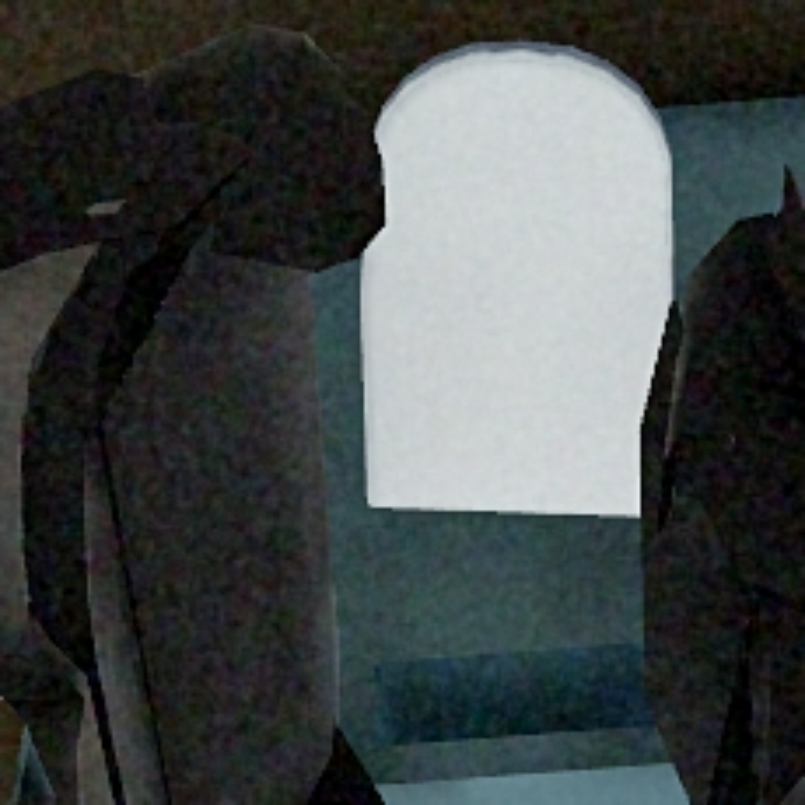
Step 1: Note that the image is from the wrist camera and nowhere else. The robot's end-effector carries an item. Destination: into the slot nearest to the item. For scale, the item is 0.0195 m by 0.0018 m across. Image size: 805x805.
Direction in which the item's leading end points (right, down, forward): [-0.02, 0.75, 0.66]
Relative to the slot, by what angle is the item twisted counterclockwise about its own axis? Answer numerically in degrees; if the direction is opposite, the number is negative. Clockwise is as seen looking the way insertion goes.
-4.0
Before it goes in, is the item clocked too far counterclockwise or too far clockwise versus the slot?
clockwise
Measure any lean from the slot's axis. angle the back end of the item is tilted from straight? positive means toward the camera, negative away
-3.9°
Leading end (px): (513, 504)
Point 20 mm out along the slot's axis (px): (520, 525)
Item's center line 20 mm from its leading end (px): (517, 278)
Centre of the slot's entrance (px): (540, 691)
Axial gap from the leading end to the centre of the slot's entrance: 0.0227 m
